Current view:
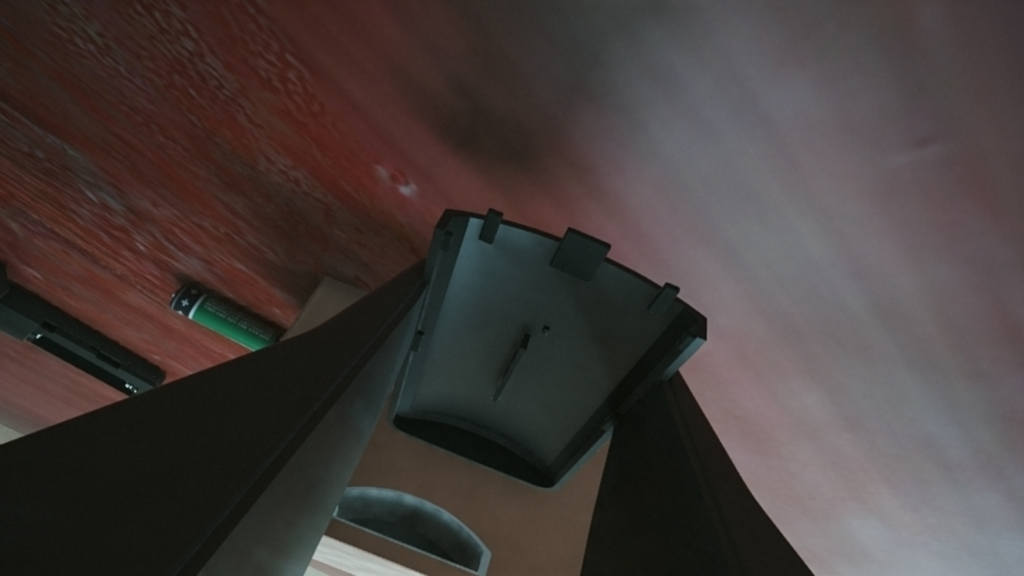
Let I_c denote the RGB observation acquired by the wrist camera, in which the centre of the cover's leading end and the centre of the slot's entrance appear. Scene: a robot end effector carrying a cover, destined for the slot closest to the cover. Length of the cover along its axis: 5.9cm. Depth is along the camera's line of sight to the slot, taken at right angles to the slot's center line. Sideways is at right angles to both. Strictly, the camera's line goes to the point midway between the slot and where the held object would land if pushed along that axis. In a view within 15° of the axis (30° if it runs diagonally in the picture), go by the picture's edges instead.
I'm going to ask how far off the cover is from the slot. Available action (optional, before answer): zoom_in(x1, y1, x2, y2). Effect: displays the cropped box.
zoom_in(270, 46, 800, 576)
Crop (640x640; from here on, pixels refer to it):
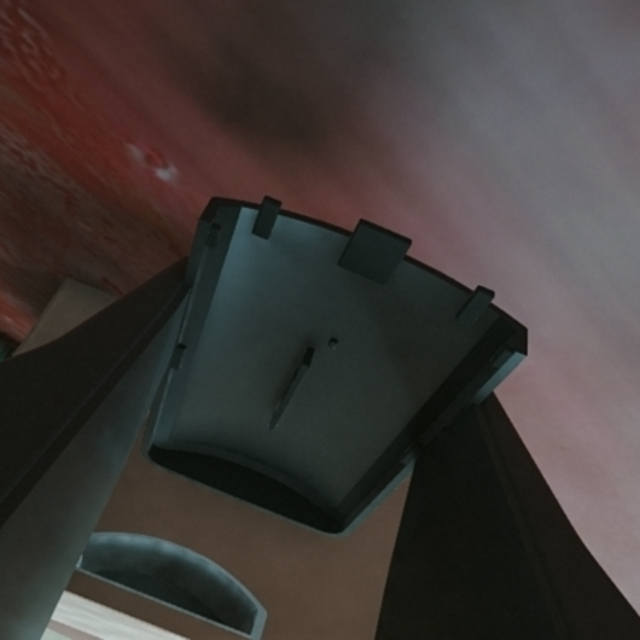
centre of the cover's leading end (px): (246, 482)
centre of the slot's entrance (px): (170, 573)
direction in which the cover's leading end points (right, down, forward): [-0.29, 0.63, 0.73]
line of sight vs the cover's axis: 27.3°
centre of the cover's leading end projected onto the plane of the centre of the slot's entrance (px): (211, 542)
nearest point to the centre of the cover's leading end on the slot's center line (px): (196, 519)
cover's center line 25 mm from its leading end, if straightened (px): (282, 421)

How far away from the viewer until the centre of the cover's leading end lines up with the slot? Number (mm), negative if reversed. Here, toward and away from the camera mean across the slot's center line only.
-9.3

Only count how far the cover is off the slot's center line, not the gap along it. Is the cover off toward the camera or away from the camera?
away from the camera

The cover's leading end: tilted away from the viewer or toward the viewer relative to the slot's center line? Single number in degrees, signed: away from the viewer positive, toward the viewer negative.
-5.1

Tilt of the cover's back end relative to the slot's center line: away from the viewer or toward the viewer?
away
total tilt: 5.1°
